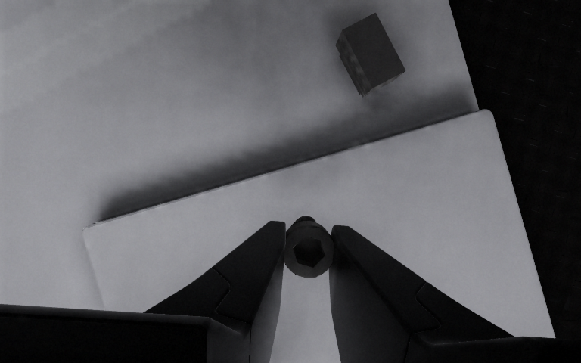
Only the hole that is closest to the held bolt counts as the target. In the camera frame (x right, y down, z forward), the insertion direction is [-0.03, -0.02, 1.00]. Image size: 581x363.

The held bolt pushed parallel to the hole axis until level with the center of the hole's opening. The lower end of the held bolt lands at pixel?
x=299, y=225
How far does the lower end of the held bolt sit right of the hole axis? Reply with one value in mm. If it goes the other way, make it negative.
-2.3
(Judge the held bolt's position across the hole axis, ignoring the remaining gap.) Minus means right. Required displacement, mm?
-2.3 mm
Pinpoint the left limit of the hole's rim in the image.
x=292, y=228
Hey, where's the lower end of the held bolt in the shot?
x=302, y=232
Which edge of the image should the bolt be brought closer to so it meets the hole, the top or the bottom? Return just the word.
bottom
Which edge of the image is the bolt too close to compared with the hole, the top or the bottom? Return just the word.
top
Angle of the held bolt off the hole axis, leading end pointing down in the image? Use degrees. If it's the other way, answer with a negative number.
-1.4
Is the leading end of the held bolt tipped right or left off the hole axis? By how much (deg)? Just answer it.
Right, 0.2 degrees
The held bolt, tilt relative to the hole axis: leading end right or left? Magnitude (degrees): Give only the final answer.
Right, 0.2 degrees
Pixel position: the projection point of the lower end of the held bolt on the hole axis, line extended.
x=310, y=236
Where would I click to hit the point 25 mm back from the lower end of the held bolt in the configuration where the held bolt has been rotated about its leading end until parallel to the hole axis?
x=308, y=246
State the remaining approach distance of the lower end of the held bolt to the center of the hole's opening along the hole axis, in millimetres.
Hard to tell from nearly end-on: roughly 9 to 25 mm. A side view would settle it.
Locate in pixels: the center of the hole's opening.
x=305, y=228
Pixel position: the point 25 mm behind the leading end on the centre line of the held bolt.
x=307, y=249
